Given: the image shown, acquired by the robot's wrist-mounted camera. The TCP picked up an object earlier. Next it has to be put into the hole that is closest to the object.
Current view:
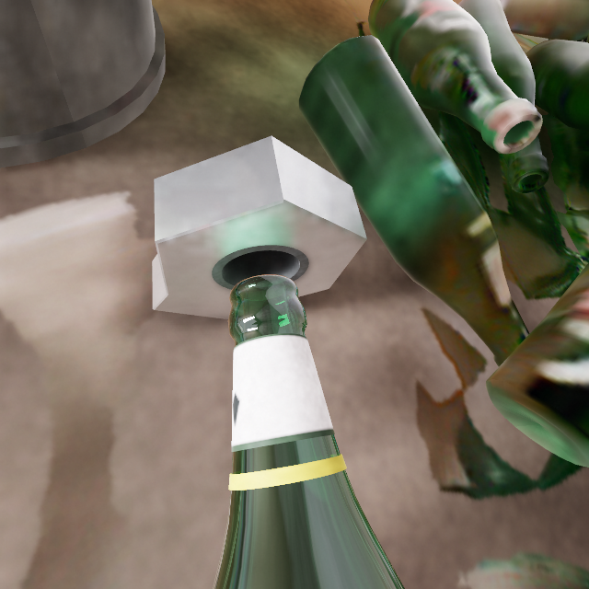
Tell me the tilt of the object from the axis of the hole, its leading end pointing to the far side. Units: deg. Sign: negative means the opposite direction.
1
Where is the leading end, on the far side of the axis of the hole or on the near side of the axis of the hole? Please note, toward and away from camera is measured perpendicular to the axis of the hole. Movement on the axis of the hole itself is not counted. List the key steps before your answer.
Leading end at [263, 289], hole at [261, 271]
Gap along the axis ≈ 6.5 mm
Pushed straight in, it lands at [261, 274]
Its miss has a component of 3.3 px to the far side
Scale that way ≈ 1.15 px/mm
Offset = 3.3 / 1.15 = 2.9 mm
Final answer: Far side
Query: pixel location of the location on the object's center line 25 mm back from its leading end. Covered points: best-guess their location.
[271, 350]
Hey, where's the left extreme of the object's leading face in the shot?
[230, 293]
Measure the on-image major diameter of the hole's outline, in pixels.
79
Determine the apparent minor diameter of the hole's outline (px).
36
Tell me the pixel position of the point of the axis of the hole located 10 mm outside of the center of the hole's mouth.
[264, 294]
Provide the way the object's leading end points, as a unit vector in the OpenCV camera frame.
[-0.16, -0.90, 0.40]
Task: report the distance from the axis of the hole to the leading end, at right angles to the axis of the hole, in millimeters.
2.8
